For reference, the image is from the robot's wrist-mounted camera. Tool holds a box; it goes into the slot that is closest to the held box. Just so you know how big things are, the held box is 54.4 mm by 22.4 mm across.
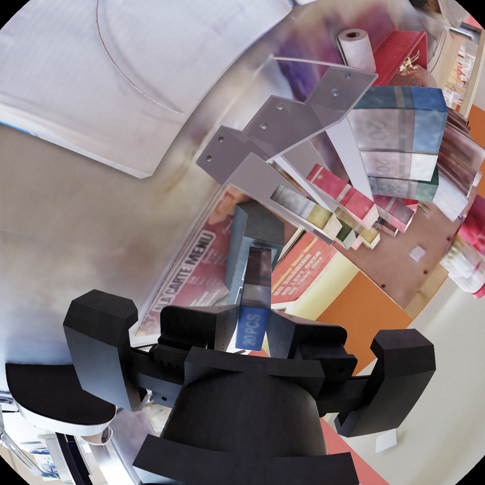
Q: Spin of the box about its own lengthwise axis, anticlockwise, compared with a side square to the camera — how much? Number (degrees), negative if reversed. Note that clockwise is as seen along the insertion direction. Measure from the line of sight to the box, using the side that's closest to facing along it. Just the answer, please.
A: -2

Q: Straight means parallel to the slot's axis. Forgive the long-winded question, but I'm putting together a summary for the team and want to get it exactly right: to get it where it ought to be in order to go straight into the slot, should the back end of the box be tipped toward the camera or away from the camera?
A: Away

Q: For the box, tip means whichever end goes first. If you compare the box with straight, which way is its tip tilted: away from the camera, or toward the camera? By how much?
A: Away from the camera, 14 degrees

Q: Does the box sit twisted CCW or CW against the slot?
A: It sits twisted 7° CCW.

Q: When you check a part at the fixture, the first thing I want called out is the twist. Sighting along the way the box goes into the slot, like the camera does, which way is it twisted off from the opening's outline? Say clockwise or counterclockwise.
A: counterclockwise

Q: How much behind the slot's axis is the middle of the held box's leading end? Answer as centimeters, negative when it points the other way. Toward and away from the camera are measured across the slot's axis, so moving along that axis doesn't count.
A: -0.3

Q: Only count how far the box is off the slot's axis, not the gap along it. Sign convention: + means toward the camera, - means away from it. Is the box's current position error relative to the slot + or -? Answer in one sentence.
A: The error is +.

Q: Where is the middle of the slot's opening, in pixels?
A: (258, 266)

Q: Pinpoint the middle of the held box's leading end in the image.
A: (257, 269)

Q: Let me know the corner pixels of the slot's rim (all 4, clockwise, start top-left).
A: (252, 245), (275, 251), (262, 283), (242, 278)

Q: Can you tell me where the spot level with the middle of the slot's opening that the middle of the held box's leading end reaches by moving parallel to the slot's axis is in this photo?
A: (258, 264)
